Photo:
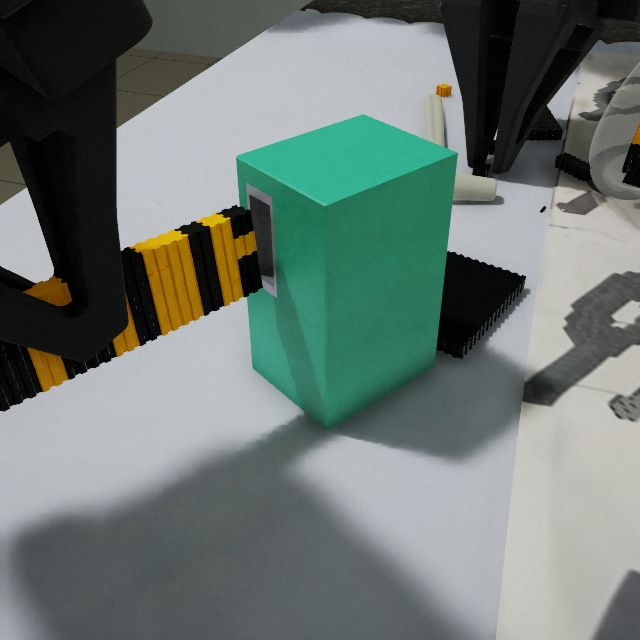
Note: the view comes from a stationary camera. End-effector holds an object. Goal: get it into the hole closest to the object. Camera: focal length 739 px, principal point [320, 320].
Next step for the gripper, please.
Roll the object 6.6° clockwise, as seen from its tail end. Then slide it straight in.
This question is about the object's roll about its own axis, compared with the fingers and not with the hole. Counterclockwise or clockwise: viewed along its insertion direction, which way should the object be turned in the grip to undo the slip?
It should be turned clockwise in the grip.
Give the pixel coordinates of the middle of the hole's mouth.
[261, 241]
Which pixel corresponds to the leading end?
[250, 246]
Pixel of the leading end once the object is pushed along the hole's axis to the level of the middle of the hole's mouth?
[262, 242]
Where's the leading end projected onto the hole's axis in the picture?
[250, 246]
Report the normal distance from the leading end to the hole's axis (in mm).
0.1
